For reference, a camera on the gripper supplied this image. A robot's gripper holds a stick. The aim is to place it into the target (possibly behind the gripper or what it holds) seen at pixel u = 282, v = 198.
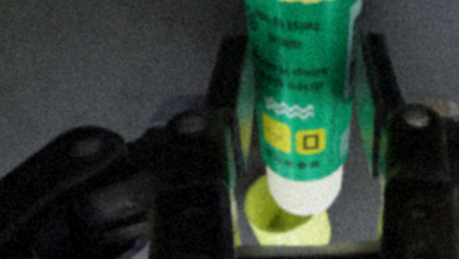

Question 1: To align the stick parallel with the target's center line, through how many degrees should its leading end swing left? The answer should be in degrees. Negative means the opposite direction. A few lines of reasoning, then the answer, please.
Leading end at (304, 187)
50 mm back along its center line: (304, 93)
If it were straight, that would be at (276, 95)
The difference has a component of 27.1 px right
At about 3.28 px/mm, that's 27.1 / 3.28 = 8.3 mm
Its rear end leans asin(8.3 / 50) = 10° that way, so its leading end points left
=> -10

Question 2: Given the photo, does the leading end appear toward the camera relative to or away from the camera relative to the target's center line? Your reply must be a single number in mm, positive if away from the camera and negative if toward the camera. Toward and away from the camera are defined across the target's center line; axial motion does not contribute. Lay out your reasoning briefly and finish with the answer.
Leading end at (304, 187), target at (282, 198)
Gap along the axis ≈ 8.6 mm
Pushed straight in, it lands at (308, 200)
Its miss has a component of 10.8 px toward the camera
Scale that way ≈ 2.1 px/mm
Offset = 10.8 / 2.1 = 5.1 mm
=> -5.1

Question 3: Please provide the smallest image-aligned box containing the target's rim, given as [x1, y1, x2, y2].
[248, 170, 316, 229]

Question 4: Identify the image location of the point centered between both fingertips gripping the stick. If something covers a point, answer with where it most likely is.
(304, 64)

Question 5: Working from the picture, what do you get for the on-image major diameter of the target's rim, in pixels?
72 px

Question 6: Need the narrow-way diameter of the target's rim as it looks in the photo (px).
57 px

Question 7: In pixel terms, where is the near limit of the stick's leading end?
(314, 215)

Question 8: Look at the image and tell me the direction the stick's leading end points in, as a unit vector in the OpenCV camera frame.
[-0.06, 0.68, 0.73]

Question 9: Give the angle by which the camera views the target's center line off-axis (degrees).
36°

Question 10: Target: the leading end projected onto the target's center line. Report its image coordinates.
(277, 186)
